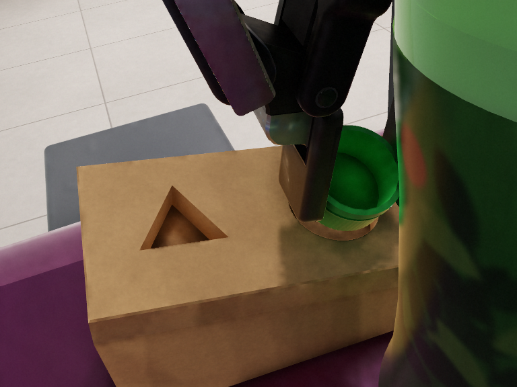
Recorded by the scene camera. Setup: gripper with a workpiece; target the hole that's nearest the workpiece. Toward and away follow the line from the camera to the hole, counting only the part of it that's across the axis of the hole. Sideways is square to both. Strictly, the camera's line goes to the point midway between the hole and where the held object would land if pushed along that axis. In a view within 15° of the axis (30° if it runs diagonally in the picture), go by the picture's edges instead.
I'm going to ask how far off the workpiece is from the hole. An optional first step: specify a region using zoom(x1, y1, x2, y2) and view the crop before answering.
zoom(270, 110, 440, 280)
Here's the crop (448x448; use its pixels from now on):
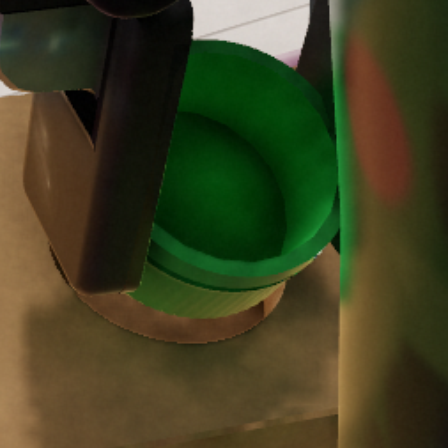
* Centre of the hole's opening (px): (167, 242)
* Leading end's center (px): (180, 211)
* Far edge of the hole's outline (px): (198, 162)
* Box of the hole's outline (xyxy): [47, 152, 287, 342]
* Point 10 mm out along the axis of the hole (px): (187, 190)
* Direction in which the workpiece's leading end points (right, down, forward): [-0.19, 0.39, 0.90]
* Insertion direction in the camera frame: [-0.13, 0.64, 0.76]
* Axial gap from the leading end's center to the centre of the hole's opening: 5.9 mm
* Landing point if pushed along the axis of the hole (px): (169, 241)
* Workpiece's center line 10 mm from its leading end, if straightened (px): (202, 156)
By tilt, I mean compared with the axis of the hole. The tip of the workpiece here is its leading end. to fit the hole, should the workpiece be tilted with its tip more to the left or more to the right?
right
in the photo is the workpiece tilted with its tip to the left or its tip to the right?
left
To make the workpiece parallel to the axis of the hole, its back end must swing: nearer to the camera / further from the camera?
Further
